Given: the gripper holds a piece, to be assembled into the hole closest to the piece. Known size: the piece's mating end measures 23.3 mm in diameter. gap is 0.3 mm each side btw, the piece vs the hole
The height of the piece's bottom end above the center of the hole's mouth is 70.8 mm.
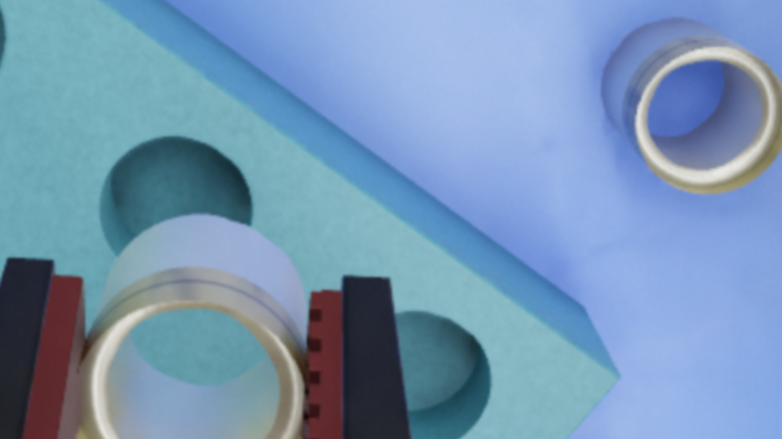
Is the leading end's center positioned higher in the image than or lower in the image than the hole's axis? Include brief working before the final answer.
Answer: Leading end at (203, 311), hole at (175, 211)
Gap along the axis ≈ 70.8 mm
Pushed straight in, it lands at (226, 166)
Its miss has a component of 45.2 px up in the image
Scale that way ≈ 6.28 px/mm
Offset = 45.2 / 6.28 = 7.2 mm
=> higher
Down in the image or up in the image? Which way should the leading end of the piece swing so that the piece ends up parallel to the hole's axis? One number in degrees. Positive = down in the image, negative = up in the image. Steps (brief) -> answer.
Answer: Leading end at (203, 311)
30 mm back along its center line: (189, 413)
If it were straight, that would be at (188, 409)
The difference has a component of 3.6 px down in the image
At about 9.67 px/mm, that's 3.6 / 9.67 = 0.4 mm
Its tail end leans asin(0.4 / 30) = 1° that way, so its leading end points up in the image
=> 1
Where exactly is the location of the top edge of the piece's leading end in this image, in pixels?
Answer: (204, 213)
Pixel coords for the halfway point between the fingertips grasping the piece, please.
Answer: (193, 372)
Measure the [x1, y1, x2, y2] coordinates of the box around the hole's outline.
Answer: [99, 136, 252, 284]
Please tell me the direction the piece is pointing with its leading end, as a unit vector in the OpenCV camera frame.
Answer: [0.07, -0.28, 0.96]
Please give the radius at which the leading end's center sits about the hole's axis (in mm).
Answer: 10.6
